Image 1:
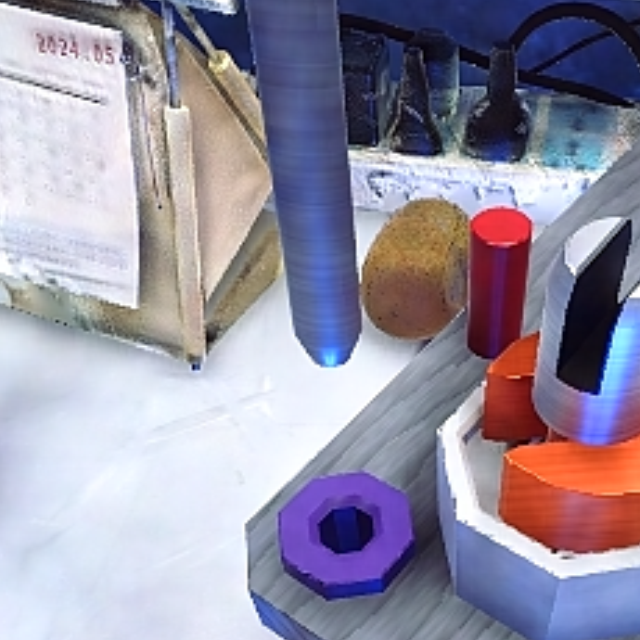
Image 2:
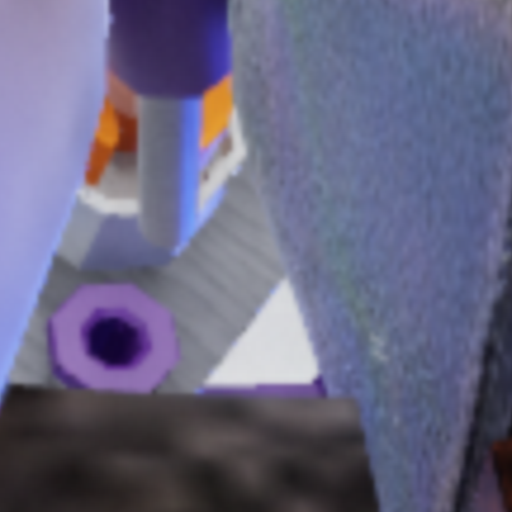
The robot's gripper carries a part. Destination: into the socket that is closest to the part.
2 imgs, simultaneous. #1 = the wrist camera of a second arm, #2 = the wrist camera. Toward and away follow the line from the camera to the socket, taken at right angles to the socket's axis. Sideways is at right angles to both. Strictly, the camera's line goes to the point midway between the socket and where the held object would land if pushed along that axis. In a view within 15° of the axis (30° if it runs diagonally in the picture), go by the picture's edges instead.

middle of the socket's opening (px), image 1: (345, 524)
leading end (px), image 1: (331, 359)
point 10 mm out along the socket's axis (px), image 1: (337, 479)
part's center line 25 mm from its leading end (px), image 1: (301, 90)
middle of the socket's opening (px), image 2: (116, 338)
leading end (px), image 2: (167, 235)
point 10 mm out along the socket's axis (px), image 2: (132, 310)
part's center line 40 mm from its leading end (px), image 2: (170, 52)
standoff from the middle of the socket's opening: 30 mm
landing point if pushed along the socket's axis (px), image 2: (114, 328)
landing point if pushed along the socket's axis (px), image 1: (357, 523)
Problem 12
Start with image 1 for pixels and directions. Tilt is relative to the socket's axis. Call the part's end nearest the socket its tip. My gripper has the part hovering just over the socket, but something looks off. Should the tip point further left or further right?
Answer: Further right.
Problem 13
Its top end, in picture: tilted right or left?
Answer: right
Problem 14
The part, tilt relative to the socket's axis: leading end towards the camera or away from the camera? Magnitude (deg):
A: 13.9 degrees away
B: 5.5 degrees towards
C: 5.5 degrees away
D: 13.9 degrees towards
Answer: D
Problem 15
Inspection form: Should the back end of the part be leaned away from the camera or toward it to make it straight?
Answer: The back end should be leaned 13.9° toward the camera.
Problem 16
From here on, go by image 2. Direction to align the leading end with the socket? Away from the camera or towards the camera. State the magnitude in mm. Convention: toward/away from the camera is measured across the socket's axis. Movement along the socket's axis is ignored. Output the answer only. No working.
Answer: towards, 1 mm
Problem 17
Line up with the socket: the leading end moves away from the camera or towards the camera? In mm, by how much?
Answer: towards, 1 mm
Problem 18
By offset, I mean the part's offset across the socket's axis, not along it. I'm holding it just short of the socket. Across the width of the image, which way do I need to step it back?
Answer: To the right.
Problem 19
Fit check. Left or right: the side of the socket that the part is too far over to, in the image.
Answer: Left
